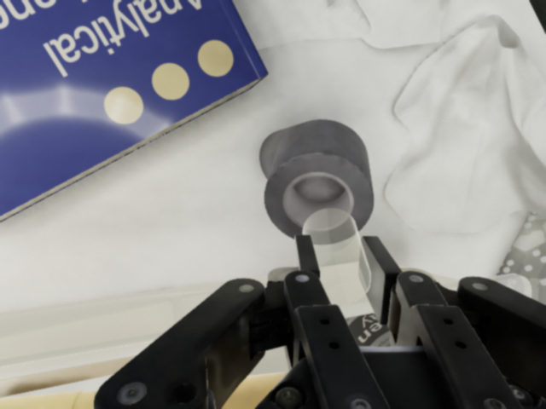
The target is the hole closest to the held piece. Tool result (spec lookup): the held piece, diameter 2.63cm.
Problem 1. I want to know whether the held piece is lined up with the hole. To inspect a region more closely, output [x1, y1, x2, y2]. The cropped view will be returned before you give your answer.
[220, 130, 390, 300]
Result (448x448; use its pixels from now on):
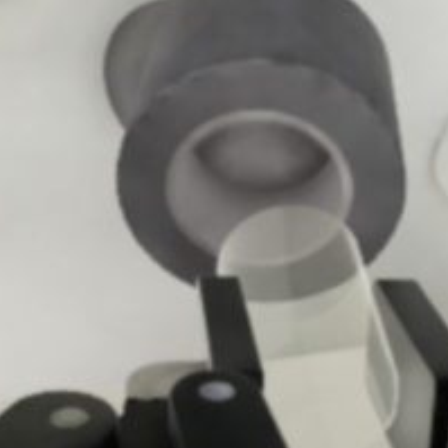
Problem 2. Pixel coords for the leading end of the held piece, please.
(288, 266)
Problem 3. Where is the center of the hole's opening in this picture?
(257, 192)
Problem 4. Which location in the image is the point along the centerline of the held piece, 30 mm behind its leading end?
(312, 371)
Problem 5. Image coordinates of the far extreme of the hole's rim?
(254, 259)
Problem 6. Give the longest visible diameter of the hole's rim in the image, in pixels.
168 px
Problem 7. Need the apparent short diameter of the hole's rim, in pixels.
140 px
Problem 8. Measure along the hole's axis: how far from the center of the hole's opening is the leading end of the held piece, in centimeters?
0.3 cm
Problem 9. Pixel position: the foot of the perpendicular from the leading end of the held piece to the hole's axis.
(257, 202)
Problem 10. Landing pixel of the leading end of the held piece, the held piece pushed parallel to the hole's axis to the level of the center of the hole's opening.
(288, 255)
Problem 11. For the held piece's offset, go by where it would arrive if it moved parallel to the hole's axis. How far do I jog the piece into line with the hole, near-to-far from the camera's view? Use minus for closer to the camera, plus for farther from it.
-14 mm
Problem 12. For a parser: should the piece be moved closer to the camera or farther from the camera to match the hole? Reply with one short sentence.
It should be moved closer to the camera.
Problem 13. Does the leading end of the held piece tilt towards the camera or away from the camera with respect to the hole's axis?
away
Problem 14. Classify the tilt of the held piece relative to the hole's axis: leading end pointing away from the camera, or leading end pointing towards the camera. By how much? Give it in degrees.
away, 3°
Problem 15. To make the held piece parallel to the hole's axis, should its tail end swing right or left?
left
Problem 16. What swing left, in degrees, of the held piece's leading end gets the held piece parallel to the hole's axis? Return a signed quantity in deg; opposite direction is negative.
-8
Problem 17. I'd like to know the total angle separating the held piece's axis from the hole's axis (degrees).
9°
